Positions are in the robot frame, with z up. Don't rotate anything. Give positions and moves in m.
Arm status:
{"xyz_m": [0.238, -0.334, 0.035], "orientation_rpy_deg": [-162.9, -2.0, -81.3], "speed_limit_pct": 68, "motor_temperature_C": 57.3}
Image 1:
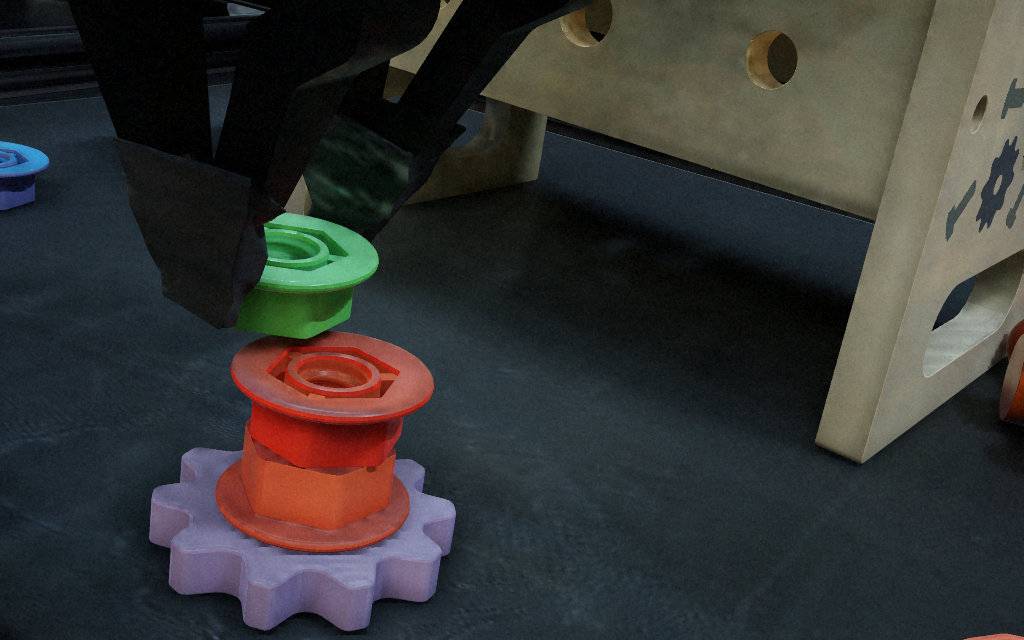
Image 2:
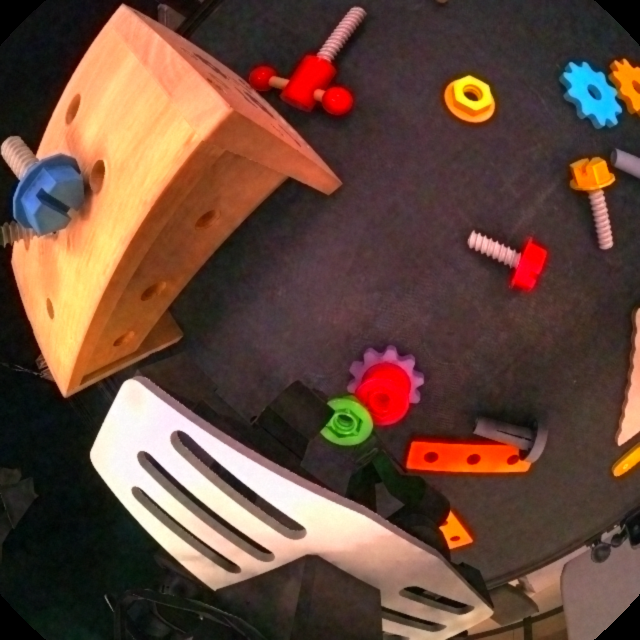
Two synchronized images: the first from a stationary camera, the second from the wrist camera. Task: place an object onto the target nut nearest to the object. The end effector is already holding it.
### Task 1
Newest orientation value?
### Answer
[-162.9, -2.0, -81.3]
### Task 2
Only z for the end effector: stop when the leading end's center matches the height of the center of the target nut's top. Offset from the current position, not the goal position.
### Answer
[0.000, 0.000, -0.003]
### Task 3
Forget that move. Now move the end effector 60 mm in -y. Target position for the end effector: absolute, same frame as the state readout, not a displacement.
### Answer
[0.238, -0.394, 0.035]
